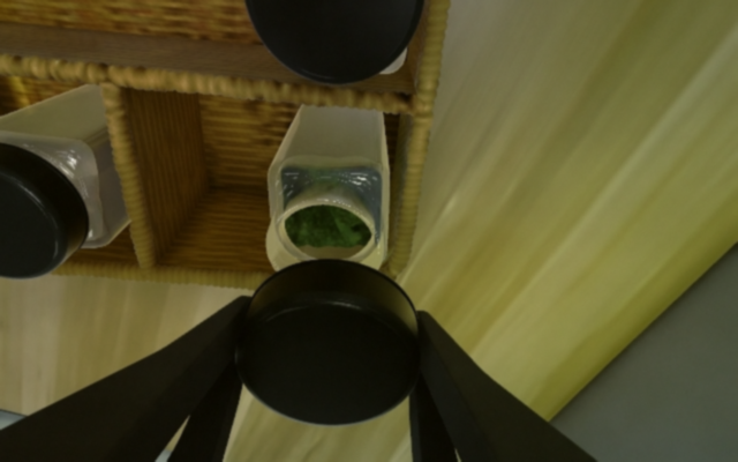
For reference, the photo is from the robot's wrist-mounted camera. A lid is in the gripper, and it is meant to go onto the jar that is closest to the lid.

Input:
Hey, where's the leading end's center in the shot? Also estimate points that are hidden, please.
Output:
[332, 328]
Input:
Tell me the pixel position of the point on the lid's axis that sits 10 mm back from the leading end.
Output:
[329, 359]
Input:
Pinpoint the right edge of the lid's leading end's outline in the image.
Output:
[416, 339]
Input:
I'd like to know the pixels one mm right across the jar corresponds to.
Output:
3.2
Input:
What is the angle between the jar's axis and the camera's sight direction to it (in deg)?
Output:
34°
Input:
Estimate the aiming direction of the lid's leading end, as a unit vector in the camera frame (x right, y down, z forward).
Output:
[0.01, -0.51, 0.86]
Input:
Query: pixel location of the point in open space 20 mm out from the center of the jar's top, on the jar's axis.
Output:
[317, 290]
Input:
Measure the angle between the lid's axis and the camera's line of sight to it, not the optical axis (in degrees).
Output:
44°
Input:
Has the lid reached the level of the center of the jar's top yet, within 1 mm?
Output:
No
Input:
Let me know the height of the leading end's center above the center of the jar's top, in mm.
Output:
33 mm
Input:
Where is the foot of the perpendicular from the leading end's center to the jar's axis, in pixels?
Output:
[312, 322]
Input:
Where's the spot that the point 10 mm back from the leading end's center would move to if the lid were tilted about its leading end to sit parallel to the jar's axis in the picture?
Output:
[329, 359]
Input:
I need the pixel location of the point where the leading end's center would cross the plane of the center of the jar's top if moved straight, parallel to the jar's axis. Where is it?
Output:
[340, 256]
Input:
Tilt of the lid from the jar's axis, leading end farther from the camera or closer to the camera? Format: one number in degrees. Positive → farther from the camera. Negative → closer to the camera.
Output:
0
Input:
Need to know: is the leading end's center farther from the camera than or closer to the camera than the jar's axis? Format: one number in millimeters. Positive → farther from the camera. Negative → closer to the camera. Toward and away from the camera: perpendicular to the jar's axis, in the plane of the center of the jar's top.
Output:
1
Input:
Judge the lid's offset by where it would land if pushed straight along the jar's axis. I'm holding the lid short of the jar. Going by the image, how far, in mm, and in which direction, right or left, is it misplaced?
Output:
5 mm, right
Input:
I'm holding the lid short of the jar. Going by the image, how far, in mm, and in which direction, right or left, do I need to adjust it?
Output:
5 mm, left
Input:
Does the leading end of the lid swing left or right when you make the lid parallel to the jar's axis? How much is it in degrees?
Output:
0°
